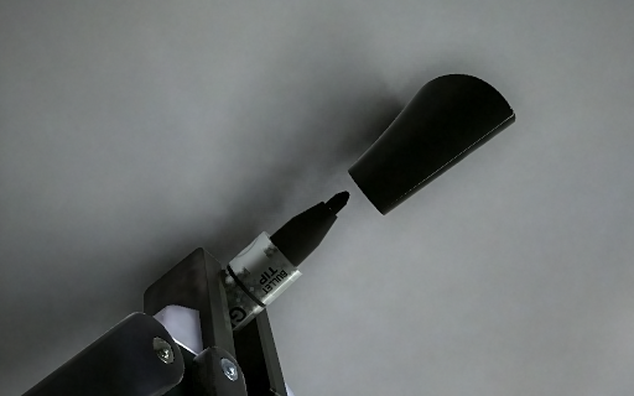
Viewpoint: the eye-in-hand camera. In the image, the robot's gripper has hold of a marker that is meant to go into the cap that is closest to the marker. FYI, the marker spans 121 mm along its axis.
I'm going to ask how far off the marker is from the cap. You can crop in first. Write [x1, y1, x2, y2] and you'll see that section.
[280, 130, 430, 280]
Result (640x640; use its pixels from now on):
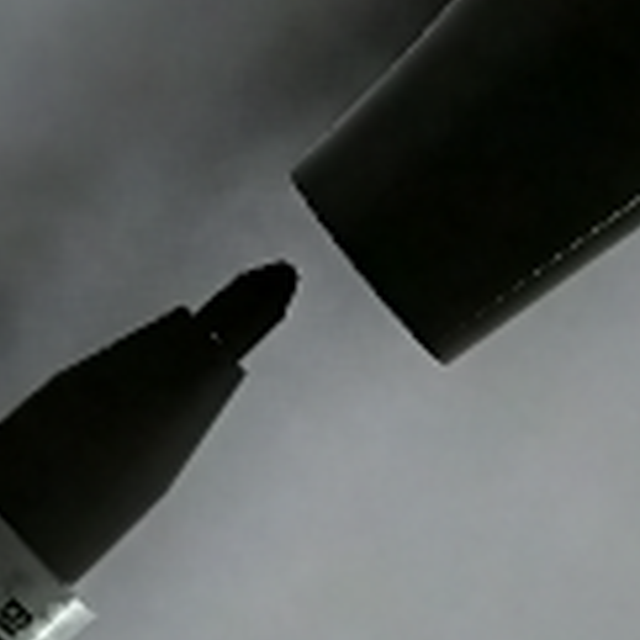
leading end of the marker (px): (294, 266)
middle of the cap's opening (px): (368, 267)
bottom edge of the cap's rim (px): (438, 353)
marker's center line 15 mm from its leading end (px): (118, 427)
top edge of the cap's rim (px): (299, 181)
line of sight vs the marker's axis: 85.3 deg
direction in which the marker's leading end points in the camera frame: [0.74, -0.67, 0.03]
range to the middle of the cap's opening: 14.0 cm
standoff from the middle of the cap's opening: 3.9 mm
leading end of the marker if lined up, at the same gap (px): (318, 307)
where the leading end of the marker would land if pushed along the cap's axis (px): (343, 227)
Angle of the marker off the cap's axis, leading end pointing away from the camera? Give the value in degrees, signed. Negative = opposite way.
10.9
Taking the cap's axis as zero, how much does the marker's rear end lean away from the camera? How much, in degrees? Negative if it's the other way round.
-10.9
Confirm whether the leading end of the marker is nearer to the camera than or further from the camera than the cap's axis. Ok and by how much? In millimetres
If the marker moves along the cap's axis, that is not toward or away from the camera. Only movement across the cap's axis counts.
Can't tell exactly from this view: probably between 6.0 mm nearer and 10.0 mm further. A closer look or another angle would help.
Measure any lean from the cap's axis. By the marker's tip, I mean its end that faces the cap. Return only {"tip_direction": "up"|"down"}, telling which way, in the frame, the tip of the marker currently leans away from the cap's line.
{"tip_direction": "up"}
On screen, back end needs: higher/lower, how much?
Higher, 3.8°
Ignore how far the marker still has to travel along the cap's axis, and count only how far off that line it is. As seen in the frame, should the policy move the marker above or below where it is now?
Below
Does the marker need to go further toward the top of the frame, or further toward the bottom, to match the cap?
Further toward the bottom
